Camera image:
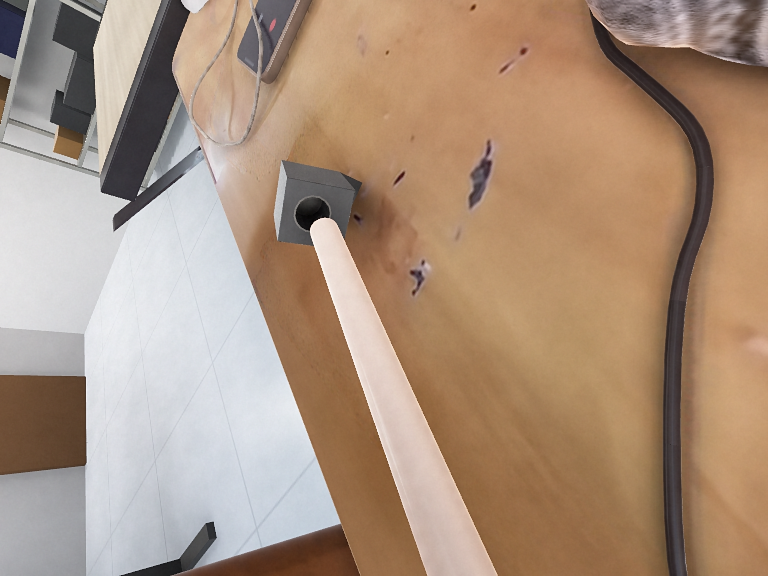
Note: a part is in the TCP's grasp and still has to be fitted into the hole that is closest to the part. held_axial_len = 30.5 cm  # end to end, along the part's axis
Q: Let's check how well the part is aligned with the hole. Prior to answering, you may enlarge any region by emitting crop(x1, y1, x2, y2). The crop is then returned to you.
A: crop(270, 180, 370, 280)
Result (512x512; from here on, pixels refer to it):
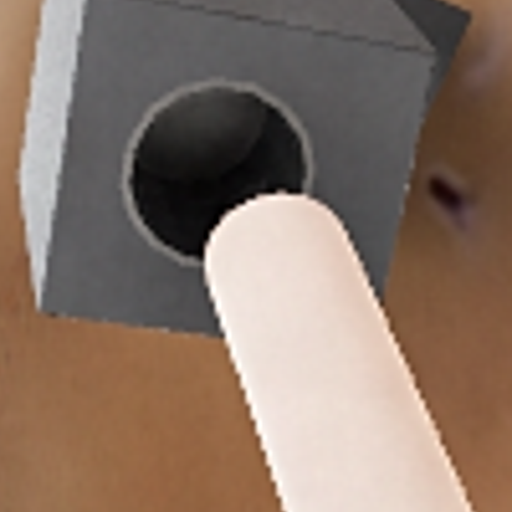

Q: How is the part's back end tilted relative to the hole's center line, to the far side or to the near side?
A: far side

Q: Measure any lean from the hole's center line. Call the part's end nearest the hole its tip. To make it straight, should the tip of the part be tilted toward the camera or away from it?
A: The tip should be tilted 9° away from the camera.

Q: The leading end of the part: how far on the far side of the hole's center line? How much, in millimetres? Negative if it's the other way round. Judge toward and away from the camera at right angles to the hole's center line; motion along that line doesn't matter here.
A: 2
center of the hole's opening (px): (219, 176)
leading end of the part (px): (276, 258)
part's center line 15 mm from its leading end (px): (321, 360)
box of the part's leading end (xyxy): [203, 191, 348, 321]
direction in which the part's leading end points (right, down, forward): [-0.32, -0.58, 0.75]
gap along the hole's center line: 16 mm
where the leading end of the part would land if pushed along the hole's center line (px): (248, 193)
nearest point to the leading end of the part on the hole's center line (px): (245, 239)
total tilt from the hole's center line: 9 degrees
